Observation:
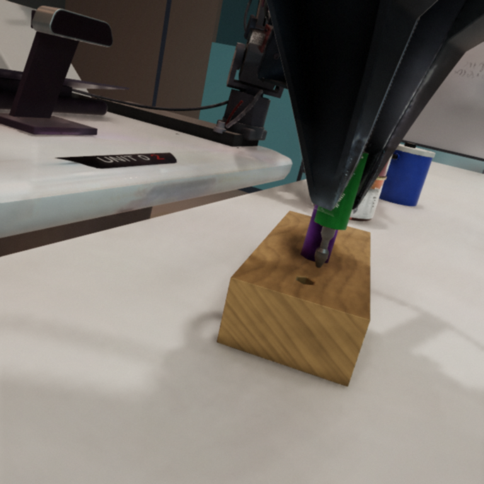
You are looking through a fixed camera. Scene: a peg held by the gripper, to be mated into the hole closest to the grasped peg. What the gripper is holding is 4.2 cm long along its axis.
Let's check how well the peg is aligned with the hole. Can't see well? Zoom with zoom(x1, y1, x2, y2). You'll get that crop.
zoom(270, 190, 370, 290)
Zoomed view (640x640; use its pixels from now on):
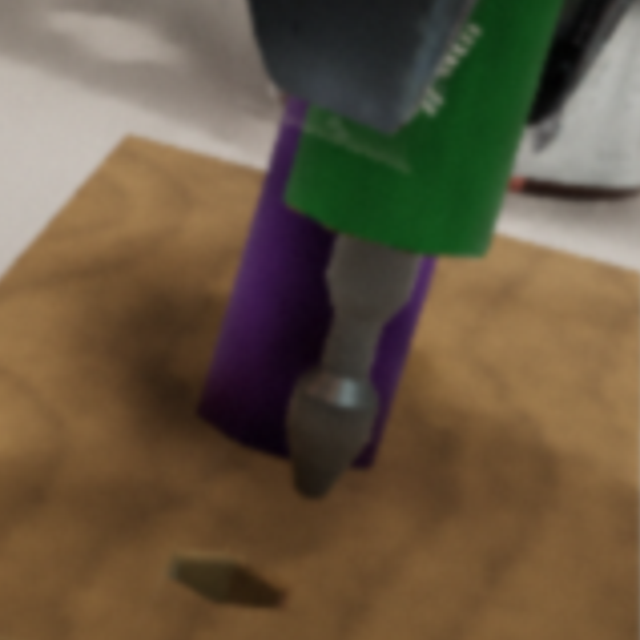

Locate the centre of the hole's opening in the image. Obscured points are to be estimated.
x=229, y=579

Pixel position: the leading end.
x=308, y=495

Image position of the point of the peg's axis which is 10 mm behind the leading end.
x=356, y=327

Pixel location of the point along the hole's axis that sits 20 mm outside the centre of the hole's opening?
x=327, y=222

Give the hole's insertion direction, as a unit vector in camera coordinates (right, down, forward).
[-0.20, 0.93, 0.31]

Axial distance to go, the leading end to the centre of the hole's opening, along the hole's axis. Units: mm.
2.5 mm

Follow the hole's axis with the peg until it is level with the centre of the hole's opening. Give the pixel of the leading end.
x=296, y=537

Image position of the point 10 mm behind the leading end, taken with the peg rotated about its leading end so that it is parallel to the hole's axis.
x=355, y=327

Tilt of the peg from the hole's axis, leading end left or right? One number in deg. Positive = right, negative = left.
0

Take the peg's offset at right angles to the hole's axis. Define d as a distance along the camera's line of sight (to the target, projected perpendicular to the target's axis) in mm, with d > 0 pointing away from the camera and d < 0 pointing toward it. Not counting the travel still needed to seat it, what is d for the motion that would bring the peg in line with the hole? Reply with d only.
-9.1

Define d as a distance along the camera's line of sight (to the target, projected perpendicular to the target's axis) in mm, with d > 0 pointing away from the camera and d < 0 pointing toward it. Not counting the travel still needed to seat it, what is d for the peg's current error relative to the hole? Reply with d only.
9.1

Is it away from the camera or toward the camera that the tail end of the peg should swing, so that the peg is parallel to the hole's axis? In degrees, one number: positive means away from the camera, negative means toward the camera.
-1
